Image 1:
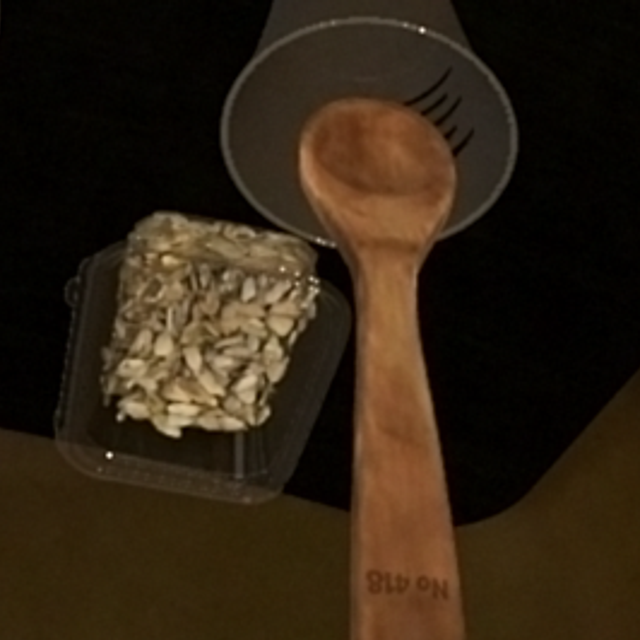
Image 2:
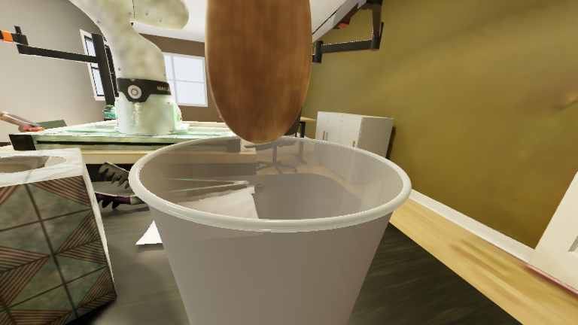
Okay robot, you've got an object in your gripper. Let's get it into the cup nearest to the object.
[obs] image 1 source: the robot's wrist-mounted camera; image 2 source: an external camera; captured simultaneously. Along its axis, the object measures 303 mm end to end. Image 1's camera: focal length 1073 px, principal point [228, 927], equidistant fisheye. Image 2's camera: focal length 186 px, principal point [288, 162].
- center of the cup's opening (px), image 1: [369, 143]
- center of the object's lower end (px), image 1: [371, 106]
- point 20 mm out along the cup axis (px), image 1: [371, 172]
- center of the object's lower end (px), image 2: [260, 143]
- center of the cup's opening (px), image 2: [278, 154]
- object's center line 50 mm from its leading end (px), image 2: [260, 26]
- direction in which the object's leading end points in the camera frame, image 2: [-0.03, 0.97, 0.24]
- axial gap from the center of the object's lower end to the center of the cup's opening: 1.7 mm
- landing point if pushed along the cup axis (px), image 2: [260, 146]
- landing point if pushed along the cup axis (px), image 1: [371, 103]
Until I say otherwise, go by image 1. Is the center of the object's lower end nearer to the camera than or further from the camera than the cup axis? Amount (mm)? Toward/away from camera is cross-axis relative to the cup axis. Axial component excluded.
nearer, 16.1 mm
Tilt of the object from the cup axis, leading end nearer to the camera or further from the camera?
further
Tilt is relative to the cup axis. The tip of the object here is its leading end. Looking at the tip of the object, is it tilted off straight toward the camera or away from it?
Away
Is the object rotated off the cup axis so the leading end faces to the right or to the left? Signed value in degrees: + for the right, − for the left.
-1
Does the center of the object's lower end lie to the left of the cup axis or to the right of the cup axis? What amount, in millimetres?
right, 1.3 mm
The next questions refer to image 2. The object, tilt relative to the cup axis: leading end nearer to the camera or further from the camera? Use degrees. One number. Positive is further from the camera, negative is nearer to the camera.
-3
